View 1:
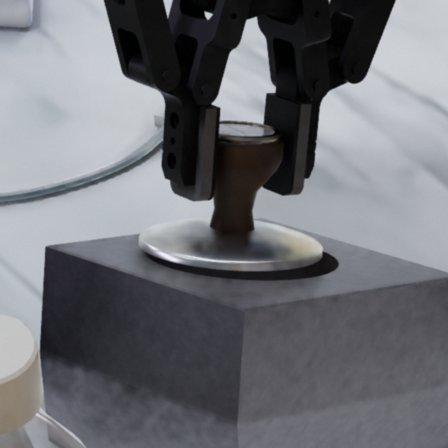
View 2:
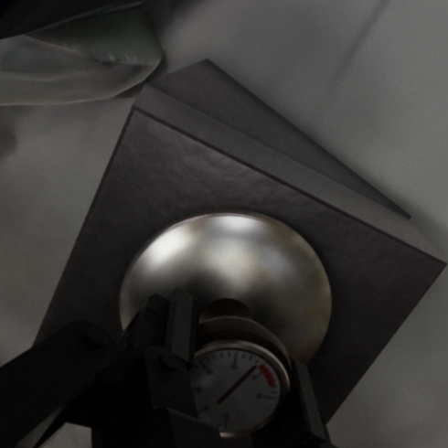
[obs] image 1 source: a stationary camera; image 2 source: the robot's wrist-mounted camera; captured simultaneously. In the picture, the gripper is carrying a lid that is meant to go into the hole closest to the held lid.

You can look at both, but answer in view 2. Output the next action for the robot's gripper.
Shift the lid 5.0 mm away from the viewer. Then guide it straight in.
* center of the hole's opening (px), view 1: (241, 257)
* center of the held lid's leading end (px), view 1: (230, 248)
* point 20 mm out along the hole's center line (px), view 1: (245, 207)
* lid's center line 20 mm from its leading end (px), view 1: (233, 199)
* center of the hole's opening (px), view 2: (224, 317)
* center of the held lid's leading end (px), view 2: (225, 309)
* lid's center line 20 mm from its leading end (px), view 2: (226, 339)
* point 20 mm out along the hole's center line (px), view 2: (226, 347)
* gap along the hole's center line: 2.8 mm
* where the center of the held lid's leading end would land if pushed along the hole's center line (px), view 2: (225, 305)
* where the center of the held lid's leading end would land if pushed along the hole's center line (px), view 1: (230, 255)
